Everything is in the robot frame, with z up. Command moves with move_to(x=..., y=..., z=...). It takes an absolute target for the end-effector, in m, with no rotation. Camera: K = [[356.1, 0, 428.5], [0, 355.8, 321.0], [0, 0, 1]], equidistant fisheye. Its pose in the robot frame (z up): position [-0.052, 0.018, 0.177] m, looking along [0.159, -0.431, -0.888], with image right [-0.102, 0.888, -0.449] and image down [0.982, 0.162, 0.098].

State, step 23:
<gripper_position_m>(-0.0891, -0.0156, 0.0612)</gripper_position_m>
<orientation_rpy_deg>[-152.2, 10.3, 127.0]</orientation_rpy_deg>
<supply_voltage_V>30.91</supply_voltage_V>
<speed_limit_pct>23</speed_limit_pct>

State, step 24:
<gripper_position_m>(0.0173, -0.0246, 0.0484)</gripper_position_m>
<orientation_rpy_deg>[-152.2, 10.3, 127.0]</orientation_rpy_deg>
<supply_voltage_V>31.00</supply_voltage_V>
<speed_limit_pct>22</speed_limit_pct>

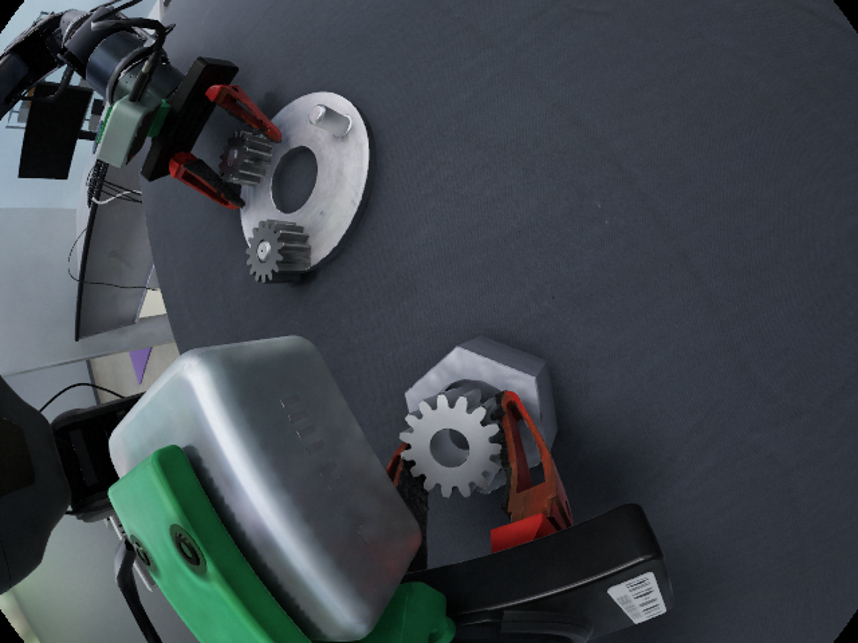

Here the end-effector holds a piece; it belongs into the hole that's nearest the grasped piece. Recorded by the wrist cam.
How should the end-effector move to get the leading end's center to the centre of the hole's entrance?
move_to(x=0.0150, y=-0.0235, z=0.0439)
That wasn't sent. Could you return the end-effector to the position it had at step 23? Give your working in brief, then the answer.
Now at (0.0173, -0.0246, 0.0484)
Move by (-0.1064, 0.0090, 0.0128)
x: 0.0173 - 0.1064 = -0.0891
y: -0.0246 + 0.0090 = -0.0156
z: 0.0484 + 0.0128 = 0.0612
Final answer: move_to(x=-0.0891, y=-0.0156, z=0.0612)
